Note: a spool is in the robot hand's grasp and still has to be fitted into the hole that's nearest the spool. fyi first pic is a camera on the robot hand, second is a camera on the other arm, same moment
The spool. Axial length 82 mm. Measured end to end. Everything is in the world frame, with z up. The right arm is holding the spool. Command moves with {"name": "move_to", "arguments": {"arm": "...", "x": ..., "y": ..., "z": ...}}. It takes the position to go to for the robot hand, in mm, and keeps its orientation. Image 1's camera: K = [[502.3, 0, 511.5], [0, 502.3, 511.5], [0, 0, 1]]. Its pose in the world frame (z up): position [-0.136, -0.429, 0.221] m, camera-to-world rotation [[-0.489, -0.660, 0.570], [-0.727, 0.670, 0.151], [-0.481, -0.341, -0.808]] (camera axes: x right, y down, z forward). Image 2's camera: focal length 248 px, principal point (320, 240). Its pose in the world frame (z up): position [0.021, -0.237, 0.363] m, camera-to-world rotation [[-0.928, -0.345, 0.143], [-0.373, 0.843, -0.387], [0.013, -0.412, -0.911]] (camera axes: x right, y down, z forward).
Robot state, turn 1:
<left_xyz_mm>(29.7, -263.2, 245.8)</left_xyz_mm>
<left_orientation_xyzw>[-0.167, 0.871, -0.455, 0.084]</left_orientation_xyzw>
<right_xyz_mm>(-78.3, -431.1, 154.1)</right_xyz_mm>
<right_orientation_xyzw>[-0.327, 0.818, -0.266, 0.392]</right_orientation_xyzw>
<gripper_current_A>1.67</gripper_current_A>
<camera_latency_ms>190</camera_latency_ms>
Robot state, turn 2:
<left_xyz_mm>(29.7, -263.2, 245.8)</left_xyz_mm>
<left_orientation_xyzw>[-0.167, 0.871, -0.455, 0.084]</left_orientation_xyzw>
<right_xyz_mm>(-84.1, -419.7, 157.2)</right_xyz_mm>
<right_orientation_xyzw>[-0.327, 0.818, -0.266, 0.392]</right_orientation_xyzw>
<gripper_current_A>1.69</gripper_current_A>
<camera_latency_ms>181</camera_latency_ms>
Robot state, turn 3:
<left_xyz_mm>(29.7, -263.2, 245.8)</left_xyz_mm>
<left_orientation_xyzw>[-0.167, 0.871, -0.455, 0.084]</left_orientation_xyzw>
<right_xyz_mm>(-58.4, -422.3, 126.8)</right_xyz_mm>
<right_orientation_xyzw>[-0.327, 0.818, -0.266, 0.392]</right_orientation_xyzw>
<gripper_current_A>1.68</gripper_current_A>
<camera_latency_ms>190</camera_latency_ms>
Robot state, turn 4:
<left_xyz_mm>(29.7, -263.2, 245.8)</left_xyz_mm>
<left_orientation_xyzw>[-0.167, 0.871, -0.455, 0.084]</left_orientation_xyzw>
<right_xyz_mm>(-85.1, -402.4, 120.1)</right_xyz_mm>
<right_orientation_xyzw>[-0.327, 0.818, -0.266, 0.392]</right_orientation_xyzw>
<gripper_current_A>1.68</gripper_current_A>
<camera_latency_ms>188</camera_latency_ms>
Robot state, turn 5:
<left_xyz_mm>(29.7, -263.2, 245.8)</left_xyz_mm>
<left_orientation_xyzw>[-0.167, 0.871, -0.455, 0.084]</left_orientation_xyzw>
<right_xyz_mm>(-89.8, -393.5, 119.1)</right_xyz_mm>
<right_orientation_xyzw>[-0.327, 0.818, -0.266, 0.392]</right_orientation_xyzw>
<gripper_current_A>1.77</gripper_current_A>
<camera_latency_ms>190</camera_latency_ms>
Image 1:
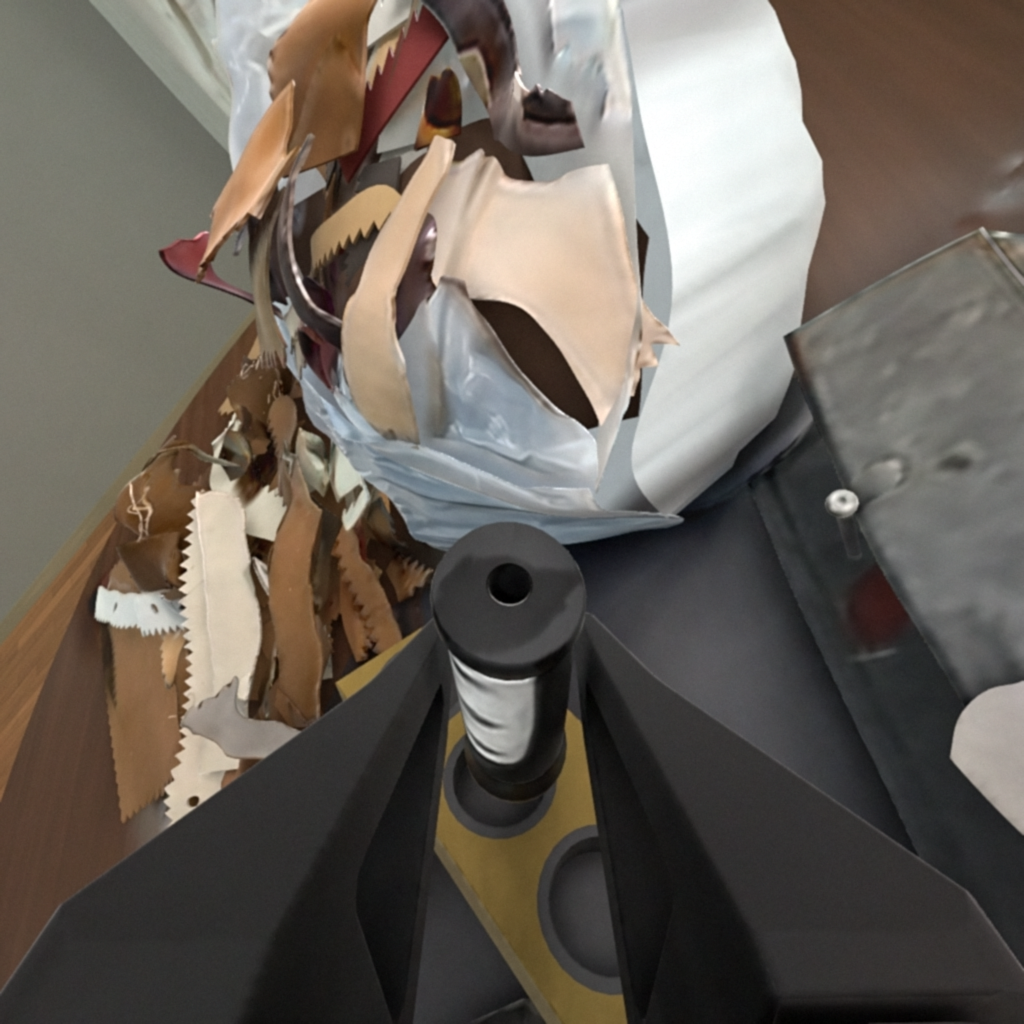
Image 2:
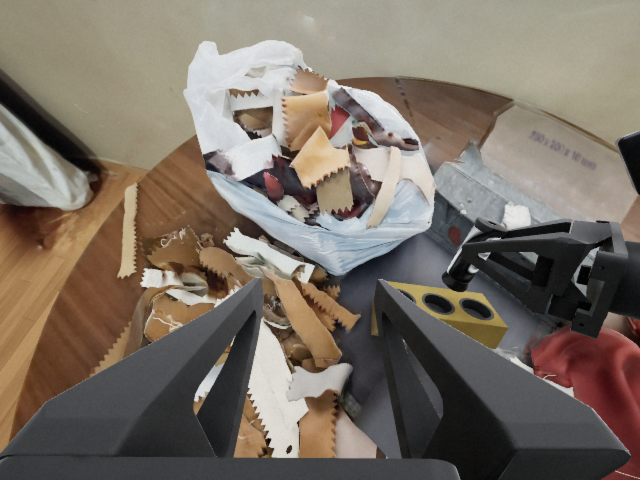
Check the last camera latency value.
190 ms
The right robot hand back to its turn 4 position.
{"name": "move_to", "arguments": {"arm": "right", "x": -85.1, "y": -402.4, "z": 120.1}}
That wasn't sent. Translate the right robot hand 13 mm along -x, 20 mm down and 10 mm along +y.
{"name": "move_to", "arguments": {"arm": "right", "x": -102.8, "y": -383.5, "z": 99.1}}
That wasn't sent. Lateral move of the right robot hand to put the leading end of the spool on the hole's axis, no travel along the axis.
{"name": "move_to", "arguments": {"arm": "right", "x": -82.0, "y": -391.3, "z": 119.2}}
